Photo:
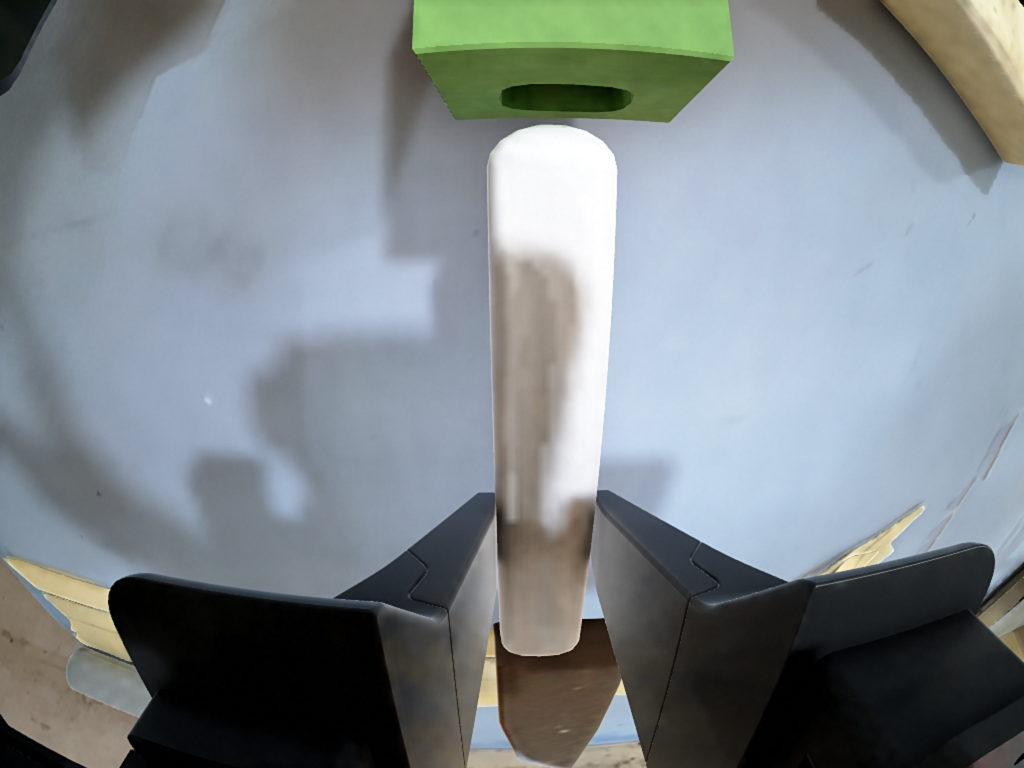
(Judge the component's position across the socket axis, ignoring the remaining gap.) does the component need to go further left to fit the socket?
no

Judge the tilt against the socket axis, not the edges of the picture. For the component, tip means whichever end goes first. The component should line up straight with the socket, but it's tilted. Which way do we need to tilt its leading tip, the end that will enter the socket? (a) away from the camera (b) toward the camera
a

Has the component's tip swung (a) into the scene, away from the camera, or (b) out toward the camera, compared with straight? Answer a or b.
b
